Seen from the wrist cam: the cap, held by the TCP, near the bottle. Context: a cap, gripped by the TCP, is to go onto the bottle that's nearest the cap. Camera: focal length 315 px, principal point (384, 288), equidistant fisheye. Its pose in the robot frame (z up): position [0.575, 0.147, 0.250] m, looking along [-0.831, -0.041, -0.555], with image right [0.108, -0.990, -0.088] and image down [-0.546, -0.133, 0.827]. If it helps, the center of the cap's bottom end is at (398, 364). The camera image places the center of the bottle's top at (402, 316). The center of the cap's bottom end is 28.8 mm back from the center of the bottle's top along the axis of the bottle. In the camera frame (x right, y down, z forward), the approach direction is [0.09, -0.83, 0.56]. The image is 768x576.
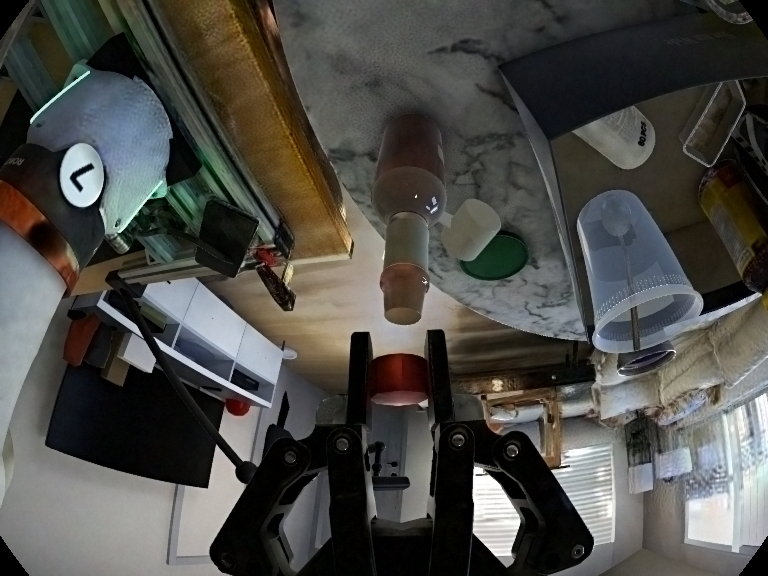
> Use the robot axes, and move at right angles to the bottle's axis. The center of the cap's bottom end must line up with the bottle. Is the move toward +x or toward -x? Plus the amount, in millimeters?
10.8 mm -x

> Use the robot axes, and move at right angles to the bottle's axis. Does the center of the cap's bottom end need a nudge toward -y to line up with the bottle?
yes

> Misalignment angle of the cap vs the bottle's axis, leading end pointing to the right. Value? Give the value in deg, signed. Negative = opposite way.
-5

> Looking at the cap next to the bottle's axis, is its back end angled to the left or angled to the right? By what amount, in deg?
5 degrees right

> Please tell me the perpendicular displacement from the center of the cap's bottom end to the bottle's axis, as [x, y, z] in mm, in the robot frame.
[-10.8, -1.7, 0.0]

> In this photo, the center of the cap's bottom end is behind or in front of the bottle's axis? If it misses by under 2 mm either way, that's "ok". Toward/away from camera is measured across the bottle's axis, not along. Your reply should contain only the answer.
in front

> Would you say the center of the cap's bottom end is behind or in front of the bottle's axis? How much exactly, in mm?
10.9 mm in front

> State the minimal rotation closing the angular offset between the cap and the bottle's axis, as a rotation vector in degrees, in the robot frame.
[-5, -2, 0]

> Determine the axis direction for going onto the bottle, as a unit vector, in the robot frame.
[0.00, 0.00, -1.00]

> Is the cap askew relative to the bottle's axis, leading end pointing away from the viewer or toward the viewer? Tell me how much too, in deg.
1 degree away

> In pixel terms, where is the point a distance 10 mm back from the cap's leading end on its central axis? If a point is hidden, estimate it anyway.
(399, 387)

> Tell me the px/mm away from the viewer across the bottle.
1.0

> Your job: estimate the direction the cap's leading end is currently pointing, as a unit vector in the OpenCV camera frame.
[0.00, -0.82, 0.58]

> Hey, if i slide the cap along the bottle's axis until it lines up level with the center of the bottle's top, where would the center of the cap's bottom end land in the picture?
(402, 305)

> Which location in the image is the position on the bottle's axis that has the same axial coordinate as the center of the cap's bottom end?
(398, 373)

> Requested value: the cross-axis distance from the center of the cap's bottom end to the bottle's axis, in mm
10.9
